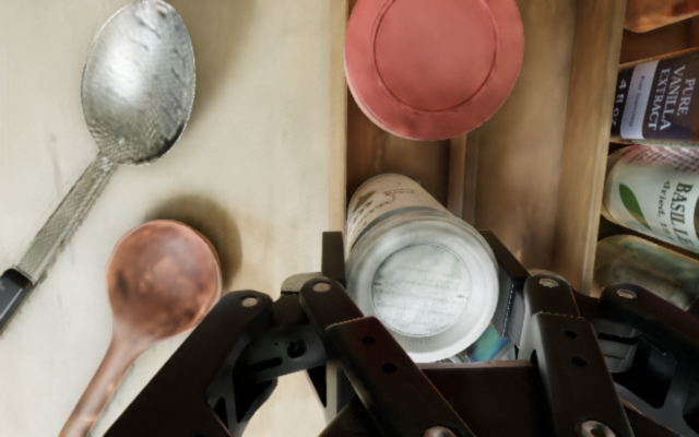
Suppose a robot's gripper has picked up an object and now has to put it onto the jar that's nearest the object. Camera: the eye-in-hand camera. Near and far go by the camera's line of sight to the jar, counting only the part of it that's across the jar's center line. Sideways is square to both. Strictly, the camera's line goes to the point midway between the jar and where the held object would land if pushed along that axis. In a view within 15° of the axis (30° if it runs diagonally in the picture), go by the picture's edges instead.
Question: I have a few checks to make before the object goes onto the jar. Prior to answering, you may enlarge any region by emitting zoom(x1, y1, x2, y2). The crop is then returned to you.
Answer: zoom(250, 157, 530, 437)
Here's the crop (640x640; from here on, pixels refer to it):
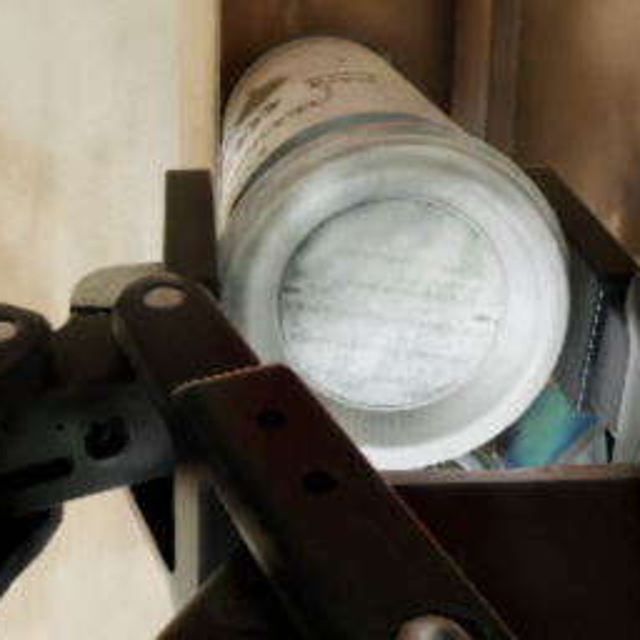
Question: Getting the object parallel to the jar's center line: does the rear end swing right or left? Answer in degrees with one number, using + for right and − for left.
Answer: 0
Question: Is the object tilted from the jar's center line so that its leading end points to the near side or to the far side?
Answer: Near side
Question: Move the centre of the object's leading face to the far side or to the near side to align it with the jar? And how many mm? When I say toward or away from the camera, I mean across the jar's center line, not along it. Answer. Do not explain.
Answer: Far side, 2.1 mm
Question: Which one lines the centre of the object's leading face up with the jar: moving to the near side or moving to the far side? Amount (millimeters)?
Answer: Far side, 2.1 mm
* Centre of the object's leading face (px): [388, 297]
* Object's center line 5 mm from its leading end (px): [394, 312]
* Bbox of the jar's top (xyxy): [219, 111, 533, 412]
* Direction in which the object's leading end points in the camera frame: [-0.03, -0.26, 0.96]
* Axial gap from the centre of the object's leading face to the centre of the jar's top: 19.0 mm
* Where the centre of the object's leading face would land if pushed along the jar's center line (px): [370, 255]
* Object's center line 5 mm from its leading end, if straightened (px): [393, 309]
